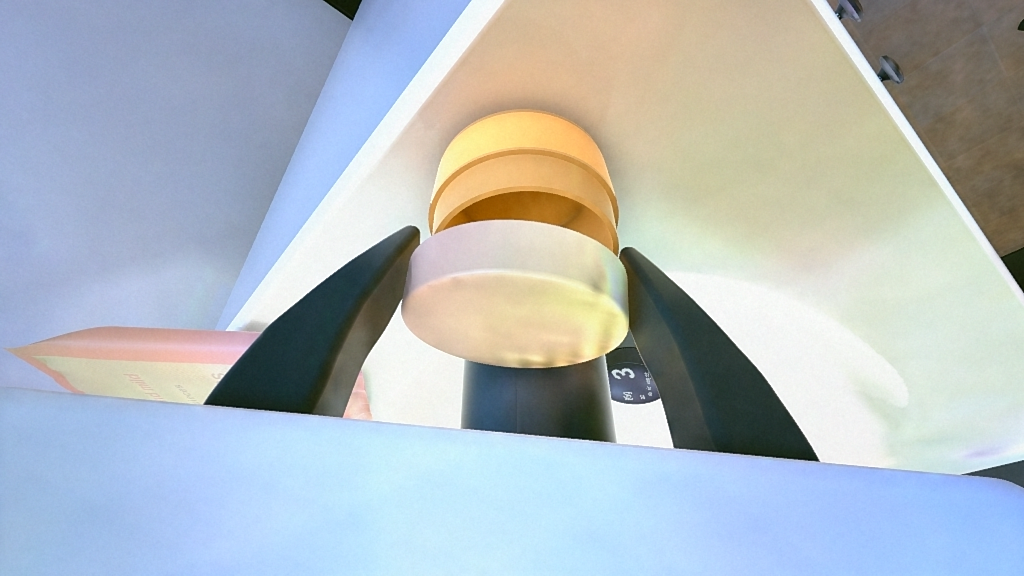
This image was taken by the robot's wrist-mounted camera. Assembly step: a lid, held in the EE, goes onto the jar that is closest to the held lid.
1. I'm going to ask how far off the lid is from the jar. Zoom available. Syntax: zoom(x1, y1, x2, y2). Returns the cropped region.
zoom(360, 0, 790, 430)
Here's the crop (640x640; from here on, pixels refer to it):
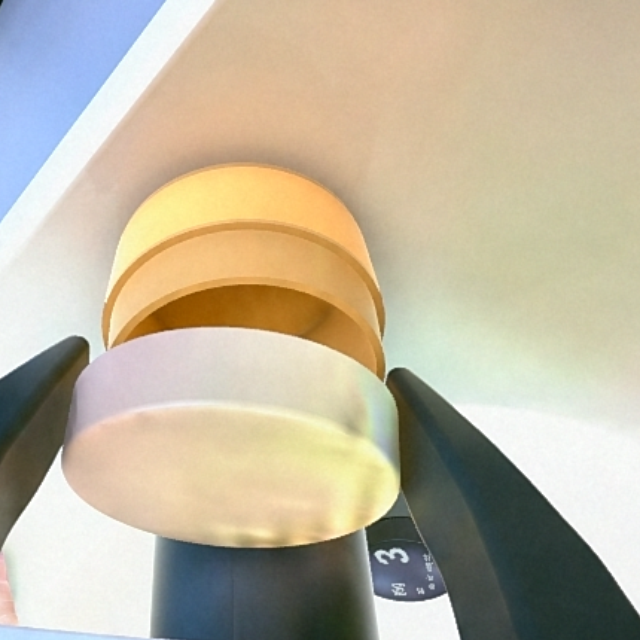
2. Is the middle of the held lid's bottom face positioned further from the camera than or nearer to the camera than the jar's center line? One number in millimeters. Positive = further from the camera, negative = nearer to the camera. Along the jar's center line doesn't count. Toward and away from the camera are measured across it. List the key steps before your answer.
Leading end at (233, 420), jar at (245, 384)
Gap along the axis ≈ 11.7 mm
Pushed straight on, it lands at (232, 382)
Its miss has a component of 2.4 px nearer to the camera
Scale that way ≈ 2.84 px/mm
Offset = 2.4 / 2.84 = 0.8 mm
Answer: -0.8
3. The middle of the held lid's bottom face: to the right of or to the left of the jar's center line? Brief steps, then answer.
Leading end at (233, 420), jar at (245, 384)
Gap along the axis ≈ 11.7 mm
Pushed straight on, it lands at (232, 382)
Its miss has a component of 12.1 px to the left
Scale that way ≈ 4.26 px/mm
Offset = 12.1 / 4.26 = 2.8 mm
Answer: left
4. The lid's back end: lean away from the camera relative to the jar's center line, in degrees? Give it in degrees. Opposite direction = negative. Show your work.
If it were straight, the lid would be seen about 51° from end-on
It's seen about 61° from end-on
Its back end leans 61 - 51 = 10° further from the camera, so its leading end points nearer to the camera
Answer: +10
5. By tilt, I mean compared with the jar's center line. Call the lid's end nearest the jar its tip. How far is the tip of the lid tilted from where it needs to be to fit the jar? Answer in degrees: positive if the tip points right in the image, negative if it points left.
+5°
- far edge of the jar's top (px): (246, 465)
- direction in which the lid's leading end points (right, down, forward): [0.07, -0.88, 0.47]
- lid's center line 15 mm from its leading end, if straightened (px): (235, 475)
